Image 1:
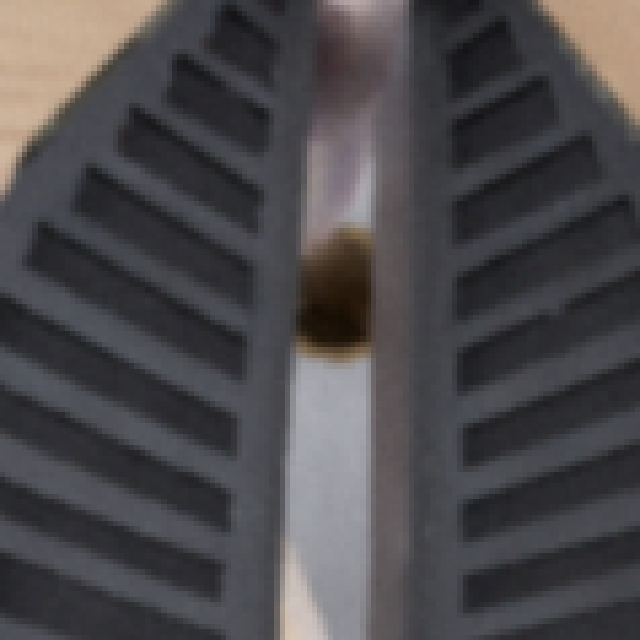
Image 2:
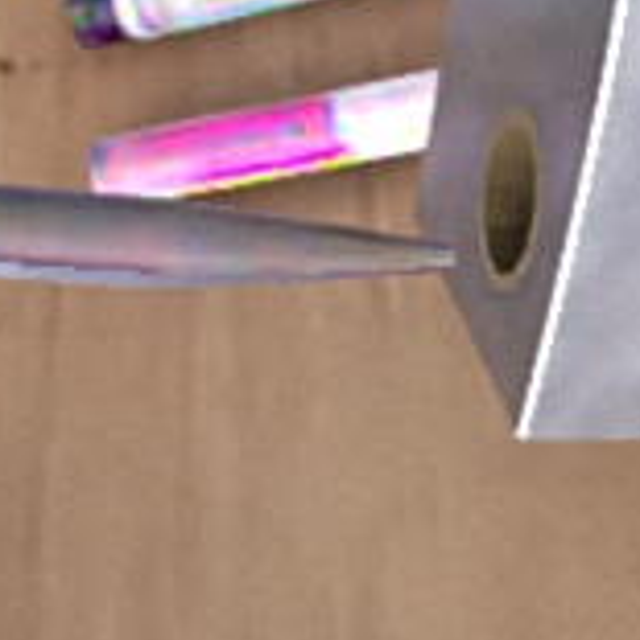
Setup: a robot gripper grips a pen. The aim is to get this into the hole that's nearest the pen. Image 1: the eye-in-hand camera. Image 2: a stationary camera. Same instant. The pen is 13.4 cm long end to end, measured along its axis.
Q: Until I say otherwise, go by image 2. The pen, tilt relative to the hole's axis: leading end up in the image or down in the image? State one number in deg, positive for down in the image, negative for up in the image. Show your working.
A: Leading end at (450, 257)
30 mm back along its center line: (50, 233)
If it were straight, that would be at (50, 233)
The difference has a component of 0.4 px up in the image
At about 13.64 px/mm, that's 0.4 / 13.64 = 0.0 mm
Its tail end leans asin(0.0 / 30) = 0° that way
=> 0

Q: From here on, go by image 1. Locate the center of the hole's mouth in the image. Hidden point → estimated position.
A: (336, 291)

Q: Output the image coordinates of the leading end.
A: (307, 245)

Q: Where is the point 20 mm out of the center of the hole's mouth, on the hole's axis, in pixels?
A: (350, 243)

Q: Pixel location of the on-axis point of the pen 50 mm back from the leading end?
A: (343, 81)

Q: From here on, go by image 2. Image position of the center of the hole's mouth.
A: (508, 197)

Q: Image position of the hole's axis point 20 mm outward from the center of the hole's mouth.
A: (249, 183)

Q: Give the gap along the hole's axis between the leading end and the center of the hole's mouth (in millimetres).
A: 4.1 mm

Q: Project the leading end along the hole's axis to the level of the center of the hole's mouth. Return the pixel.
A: (502, 259)

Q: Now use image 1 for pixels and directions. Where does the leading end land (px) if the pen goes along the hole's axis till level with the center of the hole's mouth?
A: (305, 255)
